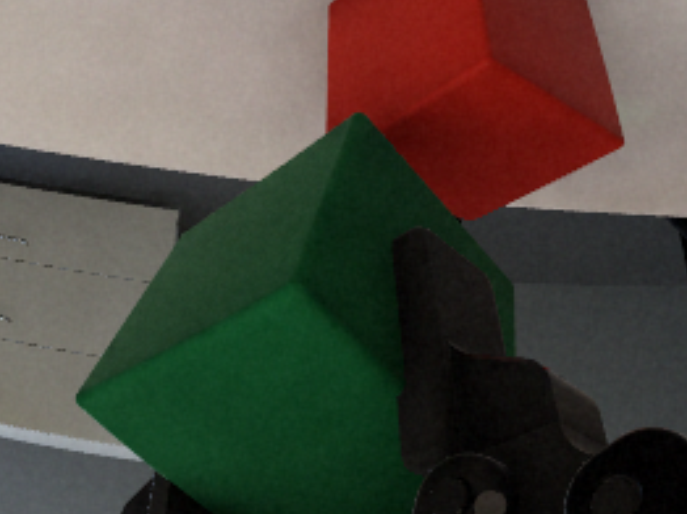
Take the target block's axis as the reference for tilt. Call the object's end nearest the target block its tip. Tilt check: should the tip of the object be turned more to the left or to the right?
left

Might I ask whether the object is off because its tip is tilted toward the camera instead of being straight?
No

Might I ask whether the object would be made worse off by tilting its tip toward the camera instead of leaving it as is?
No

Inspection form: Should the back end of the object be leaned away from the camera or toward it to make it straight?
The back end should be leaned 32° away from the camera.

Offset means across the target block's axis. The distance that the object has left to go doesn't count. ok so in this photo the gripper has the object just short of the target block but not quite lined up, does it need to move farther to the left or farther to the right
farther to the right

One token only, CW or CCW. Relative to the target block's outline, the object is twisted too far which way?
CW
